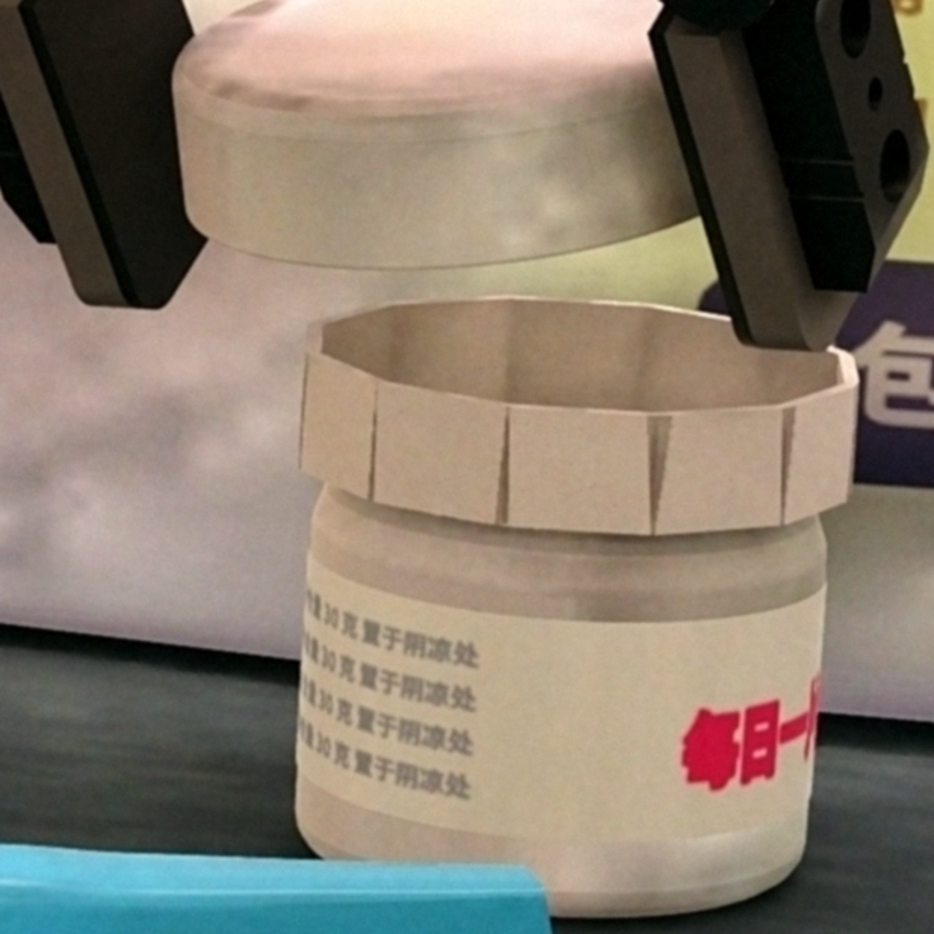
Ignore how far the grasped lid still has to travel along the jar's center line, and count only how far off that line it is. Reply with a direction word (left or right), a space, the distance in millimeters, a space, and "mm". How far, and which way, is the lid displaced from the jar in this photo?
left 10.3 mm
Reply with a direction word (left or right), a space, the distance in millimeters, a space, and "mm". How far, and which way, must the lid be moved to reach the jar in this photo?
right 10.3 mm
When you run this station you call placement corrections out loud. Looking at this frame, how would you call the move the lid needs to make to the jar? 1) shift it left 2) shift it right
2
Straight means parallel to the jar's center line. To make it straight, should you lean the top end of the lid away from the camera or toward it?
away
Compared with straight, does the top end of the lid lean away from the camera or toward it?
toward
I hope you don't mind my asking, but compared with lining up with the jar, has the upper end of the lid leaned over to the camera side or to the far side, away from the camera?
Camera side
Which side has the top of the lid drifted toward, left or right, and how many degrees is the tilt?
Left, 9°
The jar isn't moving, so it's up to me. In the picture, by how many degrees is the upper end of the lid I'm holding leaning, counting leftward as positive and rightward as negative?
9°
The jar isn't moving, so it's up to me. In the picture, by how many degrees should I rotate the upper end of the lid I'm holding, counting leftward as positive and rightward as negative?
-9°
